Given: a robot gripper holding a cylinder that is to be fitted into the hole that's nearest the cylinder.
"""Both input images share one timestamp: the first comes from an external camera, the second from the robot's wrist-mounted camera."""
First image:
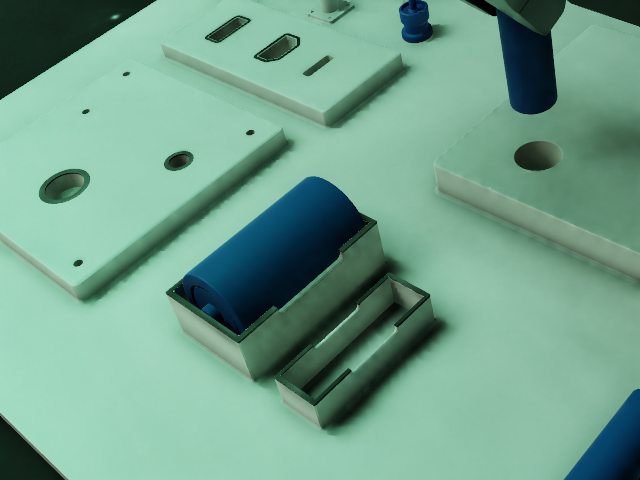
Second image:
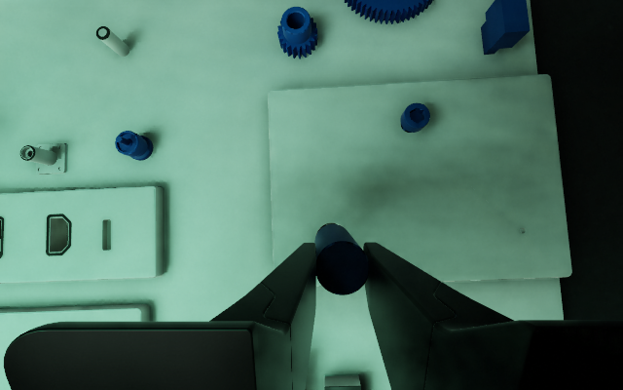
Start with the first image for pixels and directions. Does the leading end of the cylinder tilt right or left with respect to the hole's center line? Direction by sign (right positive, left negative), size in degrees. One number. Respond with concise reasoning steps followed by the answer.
Leading end at (533, 99)
30 mm back along its center line: (524, 30)
If it were straight, that would be at (528, 24)
The difference has a component of 3.8 px left
At about 3.18 px/mm, that's 3.8 / 3.18 = 1.2 mm
Its rear end leans asin(1.2 / 30) = 2° that way, so its leading end points right
Final answer: 2
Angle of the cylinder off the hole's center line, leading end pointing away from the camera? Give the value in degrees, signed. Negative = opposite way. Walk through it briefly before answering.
Leading end at (533, 99)
30 mm back along its center line: (524, 30)
If it were straight, that would be at (528, 24)
The difference has a component of 5.0 px closer to the camera
At about 1.68 px/mm, that's 5.0 / 1.68 = 3.0 mm
Its rear end leans asin(3.0 / 30) = 6° that way, so its leading end points farther from the camera
Final answer: 6
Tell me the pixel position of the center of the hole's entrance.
(538, 155)
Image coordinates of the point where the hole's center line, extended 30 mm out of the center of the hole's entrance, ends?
(533, 87)
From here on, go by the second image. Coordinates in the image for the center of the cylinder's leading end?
(332, 242)
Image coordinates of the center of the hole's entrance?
(332, 239)
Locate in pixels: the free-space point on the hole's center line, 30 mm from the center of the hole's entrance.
(333, 242)
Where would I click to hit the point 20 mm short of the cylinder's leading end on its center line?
(336, 250)
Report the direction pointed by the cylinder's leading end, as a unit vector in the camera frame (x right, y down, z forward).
[0.01, -0.02, 1.00]
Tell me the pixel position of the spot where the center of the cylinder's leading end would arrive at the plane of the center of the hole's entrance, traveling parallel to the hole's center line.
(331, 239)
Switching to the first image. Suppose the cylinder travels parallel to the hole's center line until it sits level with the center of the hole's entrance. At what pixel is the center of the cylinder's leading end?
(537, 155)
